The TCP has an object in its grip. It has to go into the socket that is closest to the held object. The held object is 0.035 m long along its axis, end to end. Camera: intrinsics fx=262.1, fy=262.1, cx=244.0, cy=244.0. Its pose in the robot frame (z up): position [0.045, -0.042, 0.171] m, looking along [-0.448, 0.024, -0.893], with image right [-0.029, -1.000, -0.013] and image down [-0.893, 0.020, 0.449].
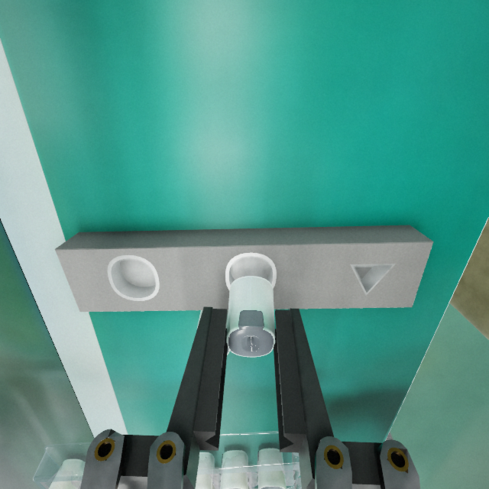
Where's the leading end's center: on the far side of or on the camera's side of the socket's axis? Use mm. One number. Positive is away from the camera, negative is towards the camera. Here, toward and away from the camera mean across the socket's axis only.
+5

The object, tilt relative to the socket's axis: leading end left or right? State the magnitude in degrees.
right, 1 deg

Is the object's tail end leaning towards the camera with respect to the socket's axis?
no

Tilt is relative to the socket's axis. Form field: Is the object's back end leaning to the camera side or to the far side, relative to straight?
The back end leans 11° to the far side.

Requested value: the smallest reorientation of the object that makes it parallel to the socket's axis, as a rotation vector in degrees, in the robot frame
[1, 11, 0]

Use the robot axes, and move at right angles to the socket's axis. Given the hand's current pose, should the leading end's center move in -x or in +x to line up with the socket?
+x

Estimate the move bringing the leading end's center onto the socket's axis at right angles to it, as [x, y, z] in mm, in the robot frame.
[4.9, 0.1, 0.0]
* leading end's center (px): (251, 292)
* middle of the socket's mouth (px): (250, 277)
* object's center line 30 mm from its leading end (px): (250, 334)
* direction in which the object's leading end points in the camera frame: [0.03, -0.61, 0.79]
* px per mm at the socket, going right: 1.5
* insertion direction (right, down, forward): [0.01, -0.45, 0.89]
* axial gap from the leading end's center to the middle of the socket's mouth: 10 mm
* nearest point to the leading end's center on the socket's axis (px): (251, 286)
